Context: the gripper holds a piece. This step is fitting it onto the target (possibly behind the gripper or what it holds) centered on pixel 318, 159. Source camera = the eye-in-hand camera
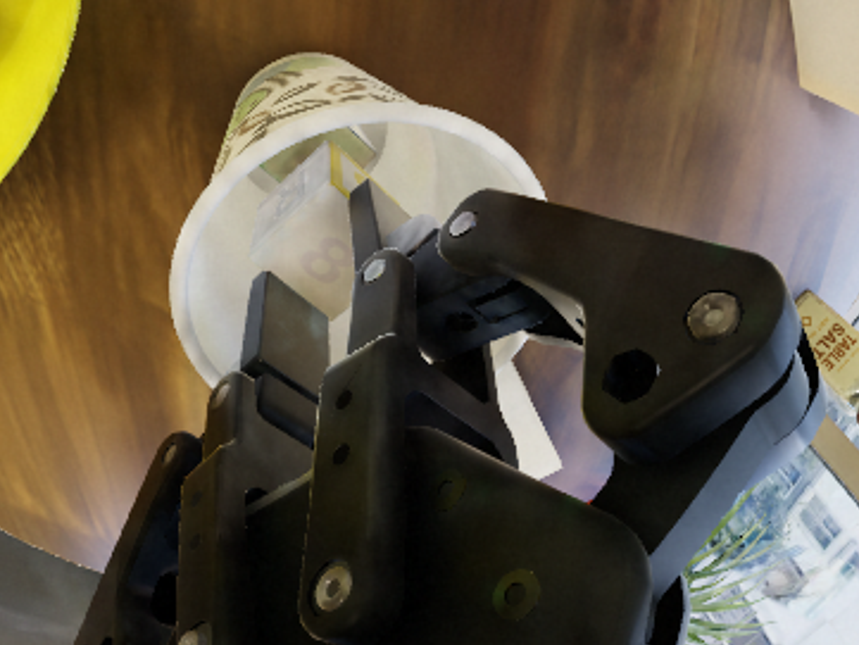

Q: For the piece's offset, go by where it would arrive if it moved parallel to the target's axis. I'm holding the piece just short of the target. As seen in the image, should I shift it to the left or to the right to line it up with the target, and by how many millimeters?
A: To the right, 1.5 mm
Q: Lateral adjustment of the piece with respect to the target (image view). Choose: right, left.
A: Right
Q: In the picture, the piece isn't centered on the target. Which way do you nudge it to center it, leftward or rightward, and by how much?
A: Rightward, 1.5 mm
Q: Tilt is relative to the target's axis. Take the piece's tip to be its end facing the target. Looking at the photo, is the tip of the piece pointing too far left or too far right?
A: It's pointing too far right.
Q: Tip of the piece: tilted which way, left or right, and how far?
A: 9° to the right
